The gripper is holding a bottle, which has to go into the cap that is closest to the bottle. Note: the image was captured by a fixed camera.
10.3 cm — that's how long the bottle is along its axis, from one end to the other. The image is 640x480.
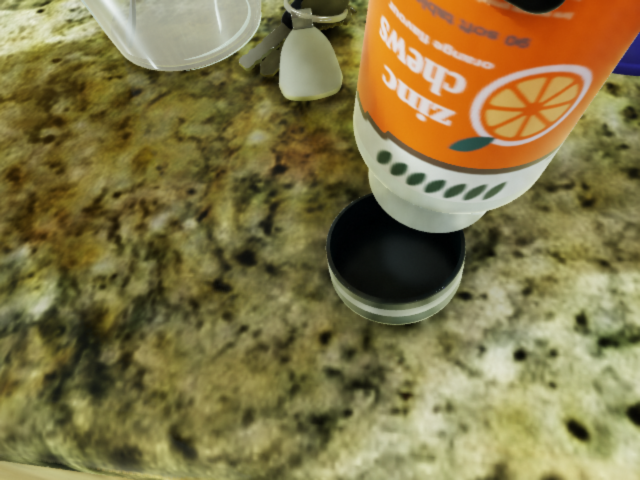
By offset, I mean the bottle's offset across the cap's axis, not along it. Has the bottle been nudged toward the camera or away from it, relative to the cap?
Away from it
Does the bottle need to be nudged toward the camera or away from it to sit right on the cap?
Toward it
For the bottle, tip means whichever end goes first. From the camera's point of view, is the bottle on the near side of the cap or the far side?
The far side.
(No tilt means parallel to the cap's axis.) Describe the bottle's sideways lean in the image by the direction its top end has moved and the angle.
Right, 10°
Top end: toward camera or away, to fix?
away
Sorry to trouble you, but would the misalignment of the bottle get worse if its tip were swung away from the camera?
Yes
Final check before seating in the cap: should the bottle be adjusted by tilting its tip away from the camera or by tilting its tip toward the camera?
It should be adjusted by tilting its tip 6° toward the camera.
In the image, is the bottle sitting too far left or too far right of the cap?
Right
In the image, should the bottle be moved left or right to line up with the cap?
Left
